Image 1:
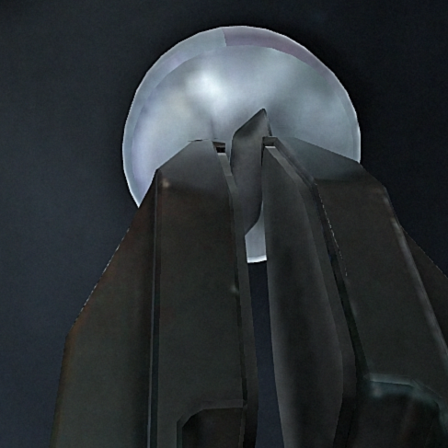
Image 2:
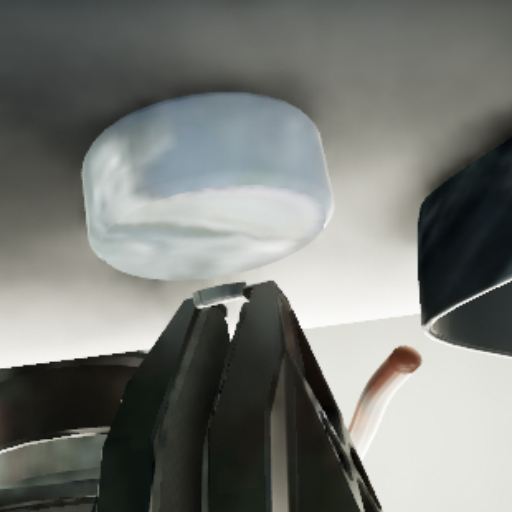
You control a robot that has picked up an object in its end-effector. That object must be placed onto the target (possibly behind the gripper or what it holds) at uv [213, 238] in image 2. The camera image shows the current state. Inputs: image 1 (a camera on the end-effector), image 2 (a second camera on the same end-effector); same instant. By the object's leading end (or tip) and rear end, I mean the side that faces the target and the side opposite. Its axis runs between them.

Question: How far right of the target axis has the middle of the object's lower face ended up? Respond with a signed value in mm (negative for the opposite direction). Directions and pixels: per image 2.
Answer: 0
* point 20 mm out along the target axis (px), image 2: [234, 369]
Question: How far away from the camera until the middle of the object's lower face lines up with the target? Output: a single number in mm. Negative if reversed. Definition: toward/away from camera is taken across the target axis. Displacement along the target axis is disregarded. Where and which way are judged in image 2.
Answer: 0
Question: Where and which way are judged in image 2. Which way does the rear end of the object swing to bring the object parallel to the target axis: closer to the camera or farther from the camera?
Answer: closer
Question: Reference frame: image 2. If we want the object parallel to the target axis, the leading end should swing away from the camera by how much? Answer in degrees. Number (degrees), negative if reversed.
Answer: 17
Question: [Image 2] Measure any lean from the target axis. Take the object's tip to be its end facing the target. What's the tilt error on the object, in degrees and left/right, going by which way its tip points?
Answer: 7° left
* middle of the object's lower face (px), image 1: [247, 173]
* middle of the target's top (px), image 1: [241, 155]
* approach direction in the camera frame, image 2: [-0.14, -0.94, 0.32]
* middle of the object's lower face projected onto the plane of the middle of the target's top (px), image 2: [210, 238]
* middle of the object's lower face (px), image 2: [218, 287]
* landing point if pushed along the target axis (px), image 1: [243, 158]
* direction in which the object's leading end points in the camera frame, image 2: [-0.27, -0.96, 0.03]
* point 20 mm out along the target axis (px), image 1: [253, 197]
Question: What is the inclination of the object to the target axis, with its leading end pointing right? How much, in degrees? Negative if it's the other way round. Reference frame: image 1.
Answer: -6
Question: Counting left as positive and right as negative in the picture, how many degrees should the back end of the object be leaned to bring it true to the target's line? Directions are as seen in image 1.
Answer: 6°
